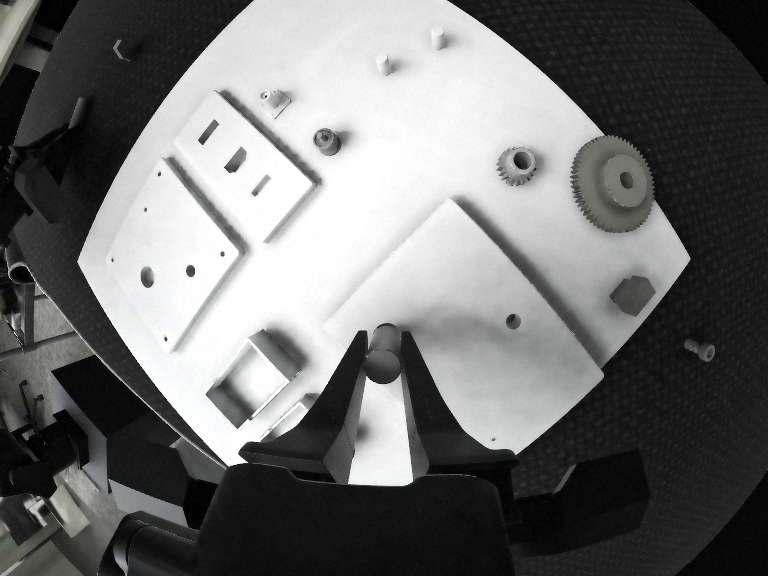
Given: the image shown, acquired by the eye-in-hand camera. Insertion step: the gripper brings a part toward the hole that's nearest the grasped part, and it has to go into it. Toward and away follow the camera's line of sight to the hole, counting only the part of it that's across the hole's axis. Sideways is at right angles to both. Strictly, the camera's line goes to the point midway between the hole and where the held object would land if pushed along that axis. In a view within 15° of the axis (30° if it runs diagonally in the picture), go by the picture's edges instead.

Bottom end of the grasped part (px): (386,339)
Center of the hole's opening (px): (387,337)
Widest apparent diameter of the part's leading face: 28 px
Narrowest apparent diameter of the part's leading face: 27 px
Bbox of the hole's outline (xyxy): [373, 323, 402, 351]
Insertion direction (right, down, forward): [0.13, -0.12, 0.98]
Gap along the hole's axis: 3.9 mm
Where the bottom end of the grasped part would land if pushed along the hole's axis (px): (387,337)
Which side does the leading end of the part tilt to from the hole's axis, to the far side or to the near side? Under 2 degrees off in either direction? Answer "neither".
Far side
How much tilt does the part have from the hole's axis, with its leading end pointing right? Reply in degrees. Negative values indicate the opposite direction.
-4
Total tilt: 6 degrees
